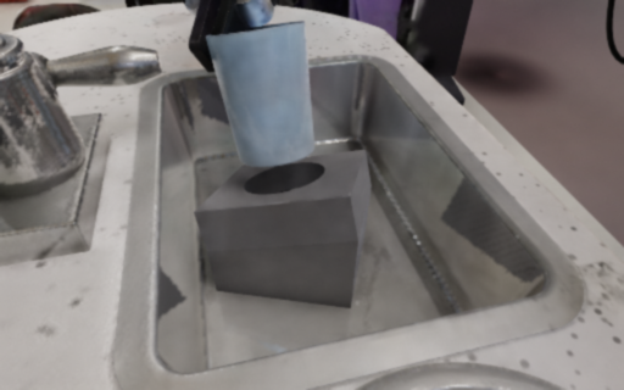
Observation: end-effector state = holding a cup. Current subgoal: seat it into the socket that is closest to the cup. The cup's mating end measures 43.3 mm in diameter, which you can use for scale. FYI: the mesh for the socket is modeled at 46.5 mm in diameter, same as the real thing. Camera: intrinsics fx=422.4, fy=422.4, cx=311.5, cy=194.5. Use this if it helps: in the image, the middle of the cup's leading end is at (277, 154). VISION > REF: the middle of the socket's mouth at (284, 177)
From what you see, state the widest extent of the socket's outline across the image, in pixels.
83 px
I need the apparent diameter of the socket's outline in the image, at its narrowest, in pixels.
26 px
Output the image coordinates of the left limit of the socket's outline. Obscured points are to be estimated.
(243, 186)
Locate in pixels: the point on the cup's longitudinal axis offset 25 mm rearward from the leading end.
(269, 109)
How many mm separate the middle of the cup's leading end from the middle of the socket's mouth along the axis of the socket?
13.9 mm
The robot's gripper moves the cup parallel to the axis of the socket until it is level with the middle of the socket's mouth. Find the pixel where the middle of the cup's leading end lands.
(283, 177)
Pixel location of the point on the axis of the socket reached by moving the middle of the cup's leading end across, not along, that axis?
(278, 153)
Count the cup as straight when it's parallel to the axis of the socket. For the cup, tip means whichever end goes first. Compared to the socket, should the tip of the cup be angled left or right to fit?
Right.
